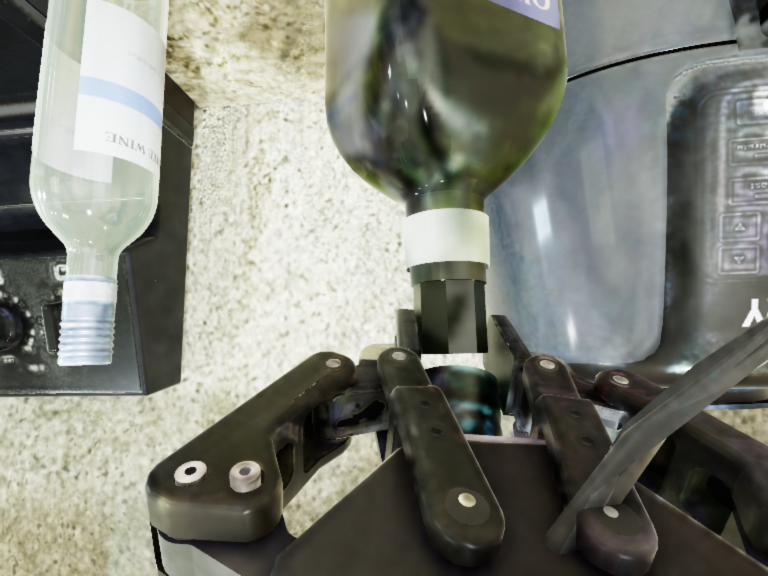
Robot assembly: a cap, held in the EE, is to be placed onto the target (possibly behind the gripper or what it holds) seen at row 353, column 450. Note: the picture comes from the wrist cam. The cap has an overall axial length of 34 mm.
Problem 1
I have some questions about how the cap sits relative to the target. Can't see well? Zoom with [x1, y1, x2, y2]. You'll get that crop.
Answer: [380, 300, 530, 450]
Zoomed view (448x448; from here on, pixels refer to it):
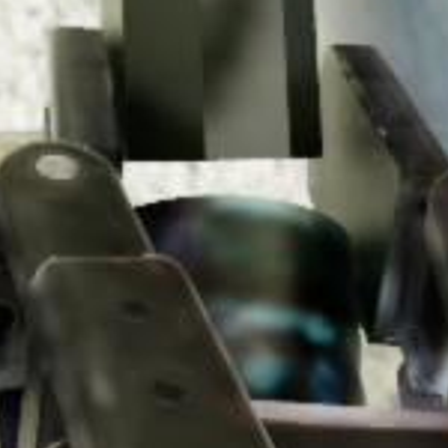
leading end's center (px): (218, 249)
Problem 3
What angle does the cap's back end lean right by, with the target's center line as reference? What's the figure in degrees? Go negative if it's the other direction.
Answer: 0
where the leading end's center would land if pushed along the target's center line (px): (214, 159)
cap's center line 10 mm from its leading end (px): (222, 331)
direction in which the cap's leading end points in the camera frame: [0.05, -0.82, 0.57]
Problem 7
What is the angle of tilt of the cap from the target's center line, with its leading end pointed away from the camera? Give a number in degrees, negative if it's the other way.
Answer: 27
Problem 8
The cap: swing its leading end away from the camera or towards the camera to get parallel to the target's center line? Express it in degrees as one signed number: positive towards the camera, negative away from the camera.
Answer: 27
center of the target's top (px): (211, 159)
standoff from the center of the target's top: 11 mm
